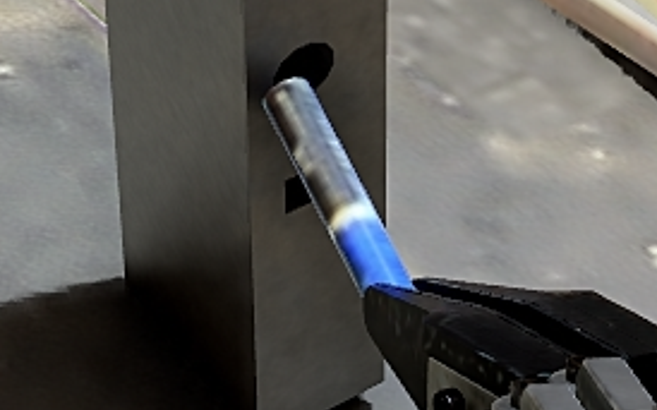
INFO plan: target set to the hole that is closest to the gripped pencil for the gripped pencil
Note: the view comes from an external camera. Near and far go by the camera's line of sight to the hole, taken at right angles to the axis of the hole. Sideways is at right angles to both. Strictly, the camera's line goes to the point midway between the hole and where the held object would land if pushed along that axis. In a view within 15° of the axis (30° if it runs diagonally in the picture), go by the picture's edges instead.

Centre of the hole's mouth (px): (303, 71)
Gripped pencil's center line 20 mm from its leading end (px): (334, 188)
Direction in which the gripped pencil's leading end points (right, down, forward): [-0.40, -0.77, 0.50]
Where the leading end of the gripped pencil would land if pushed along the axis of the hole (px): (280, 87)

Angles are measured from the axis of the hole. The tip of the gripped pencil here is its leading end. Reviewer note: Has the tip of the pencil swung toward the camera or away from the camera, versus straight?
The tip has swung 6.5° toward the camera.

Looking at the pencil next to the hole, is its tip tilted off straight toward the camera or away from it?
Its tip is tilted off toward the camera.

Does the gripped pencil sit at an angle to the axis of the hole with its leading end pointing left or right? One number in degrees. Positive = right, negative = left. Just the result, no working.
12.8

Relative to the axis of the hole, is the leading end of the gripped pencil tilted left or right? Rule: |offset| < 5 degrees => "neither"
Right

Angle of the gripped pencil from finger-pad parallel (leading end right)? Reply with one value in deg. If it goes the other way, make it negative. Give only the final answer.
-0.7
